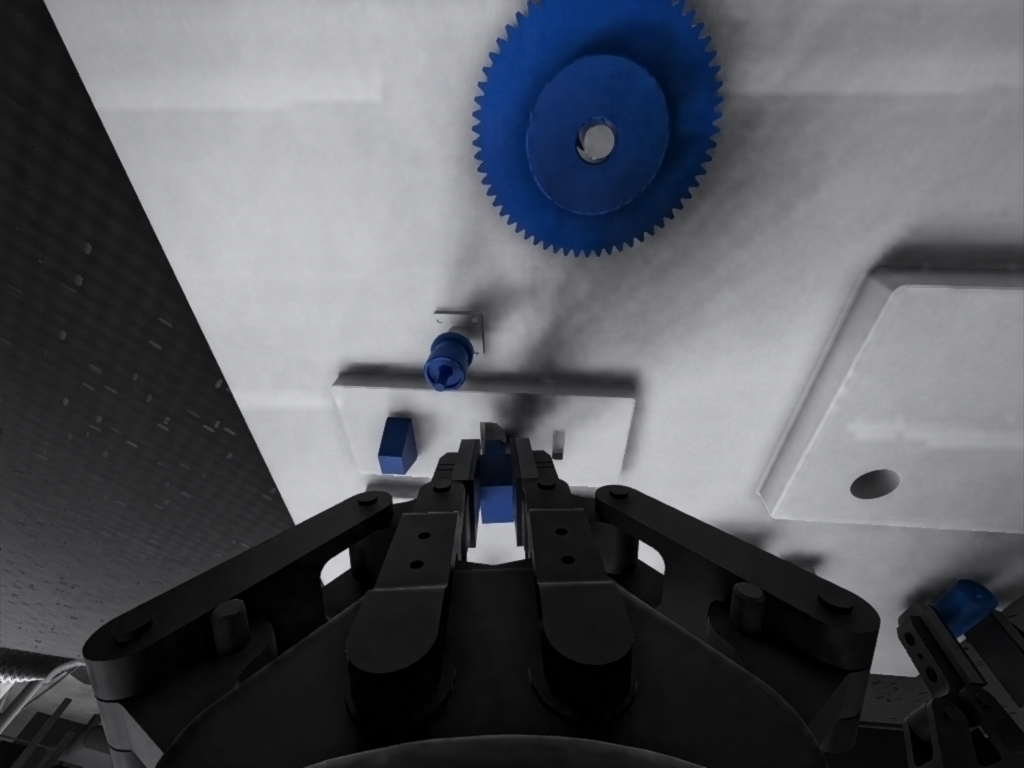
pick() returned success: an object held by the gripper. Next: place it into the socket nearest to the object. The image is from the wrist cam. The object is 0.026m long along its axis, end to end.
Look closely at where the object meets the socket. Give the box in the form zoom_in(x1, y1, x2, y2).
zoom_in(420, 410, 570, 560)
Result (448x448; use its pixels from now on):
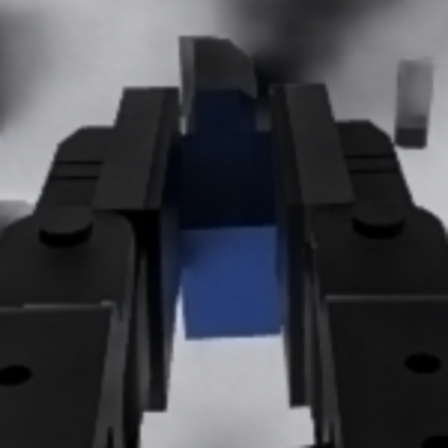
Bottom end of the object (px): (227, 132)
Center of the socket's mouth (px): (216, 90)
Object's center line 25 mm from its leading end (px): (229, 279)
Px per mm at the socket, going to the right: 7.3
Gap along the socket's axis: 2.4 mm
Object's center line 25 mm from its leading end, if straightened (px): (205, 278)
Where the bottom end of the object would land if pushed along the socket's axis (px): (229, 120)
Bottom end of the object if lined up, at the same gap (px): (214, 103)
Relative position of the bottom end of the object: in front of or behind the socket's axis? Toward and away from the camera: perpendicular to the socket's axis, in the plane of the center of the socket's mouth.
Behind
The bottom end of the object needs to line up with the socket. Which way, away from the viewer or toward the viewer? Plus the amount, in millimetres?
Toward, 5.2 mm
